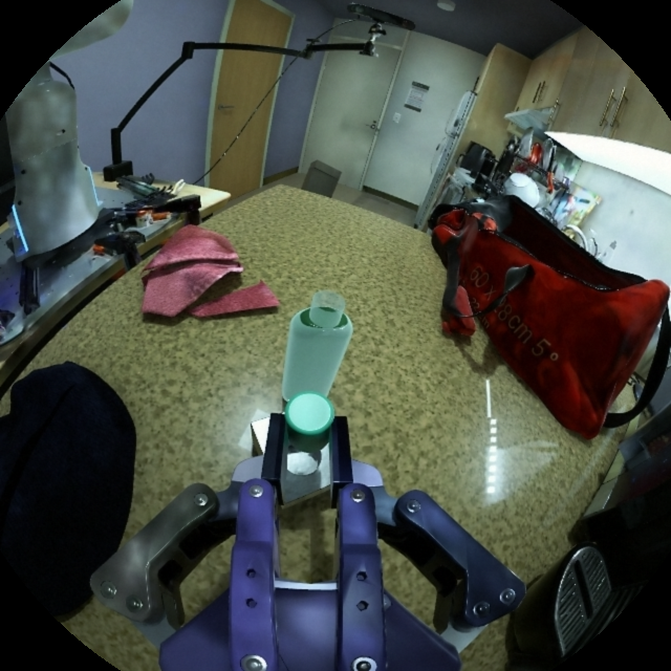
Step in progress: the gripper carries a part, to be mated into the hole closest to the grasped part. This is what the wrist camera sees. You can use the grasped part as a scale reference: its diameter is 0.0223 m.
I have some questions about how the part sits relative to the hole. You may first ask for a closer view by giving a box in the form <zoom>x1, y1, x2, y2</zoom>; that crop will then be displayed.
<zoom>240, 400, 360, 520</zoom>
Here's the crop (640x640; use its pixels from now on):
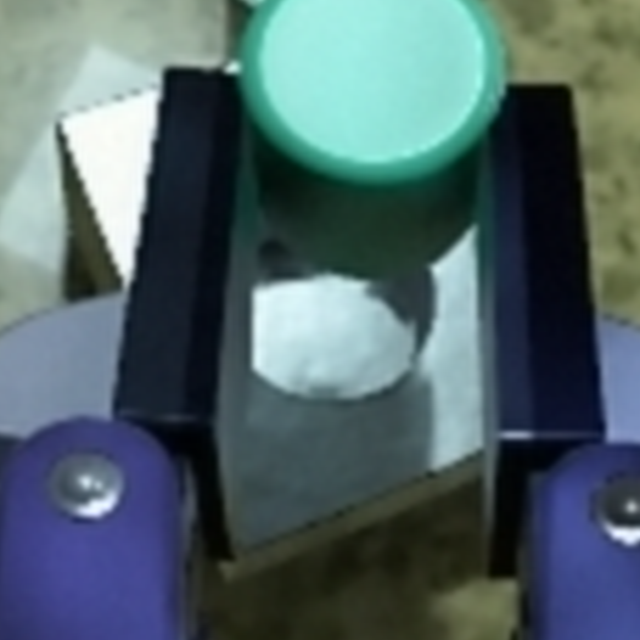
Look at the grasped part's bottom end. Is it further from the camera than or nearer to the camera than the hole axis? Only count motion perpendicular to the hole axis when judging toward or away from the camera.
further
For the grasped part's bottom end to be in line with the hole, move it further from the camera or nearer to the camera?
nearer
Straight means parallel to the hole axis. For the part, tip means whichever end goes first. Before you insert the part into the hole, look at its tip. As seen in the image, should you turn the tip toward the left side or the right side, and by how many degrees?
The left side, 8 degrees
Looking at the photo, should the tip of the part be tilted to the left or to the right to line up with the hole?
To the left.
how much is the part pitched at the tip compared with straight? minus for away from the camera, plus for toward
-2°
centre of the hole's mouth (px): (327, 293)
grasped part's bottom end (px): (370, 175)
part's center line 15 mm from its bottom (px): (370, 111)
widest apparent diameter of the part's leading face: 230 px
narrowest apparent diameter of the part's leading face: 207 px
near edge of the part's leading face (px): (330, 275)
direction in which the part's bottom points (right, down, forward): [-0.08, 0.68, 0.73]
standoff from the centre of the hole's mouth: 34.6 mm
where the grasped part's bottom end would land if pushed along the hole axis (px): (328, 280)
